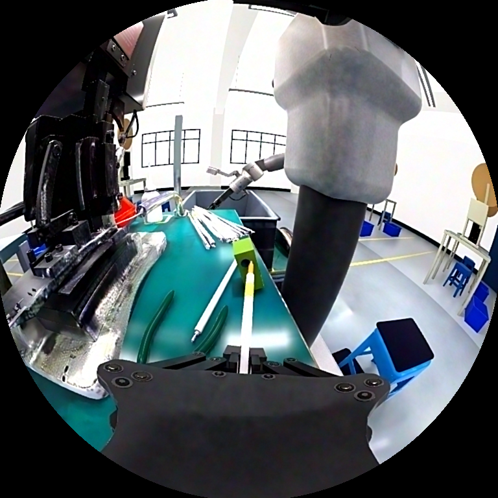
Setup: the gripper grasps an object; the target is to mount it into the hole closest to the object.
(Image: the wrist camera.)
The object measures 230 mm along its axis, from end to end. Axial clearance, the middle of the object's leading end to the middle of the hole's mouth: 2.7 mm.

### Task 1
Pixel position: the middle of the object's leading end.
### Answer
[251, 261]
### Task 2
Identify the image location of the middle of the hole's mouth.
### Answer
[245, 263]
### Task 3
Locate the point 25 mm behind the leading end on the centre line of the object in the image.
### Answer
[250, 275]
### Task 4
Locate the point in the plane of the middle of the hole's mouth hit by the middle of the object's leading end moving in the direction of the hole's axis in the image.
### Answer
[250, 260]
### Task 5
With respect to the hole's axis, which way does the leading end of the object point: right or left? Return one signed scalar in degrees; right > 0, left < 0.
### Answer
9.9
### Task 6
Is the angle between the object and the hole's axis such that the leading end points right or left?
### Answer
Right
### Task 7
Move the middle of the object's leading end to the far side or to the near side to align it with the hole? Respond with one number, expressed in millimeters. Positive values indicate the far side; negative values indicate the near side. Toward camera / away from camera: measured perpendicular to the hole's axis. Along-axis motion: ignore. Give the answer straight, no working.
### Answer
1.9
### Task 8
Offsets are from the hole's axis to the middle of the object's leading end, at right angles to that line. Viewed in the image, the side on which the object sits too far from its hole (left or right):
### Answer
Right
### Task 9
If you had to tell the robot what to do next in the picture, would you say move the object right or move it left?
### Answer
I'd say move it left.
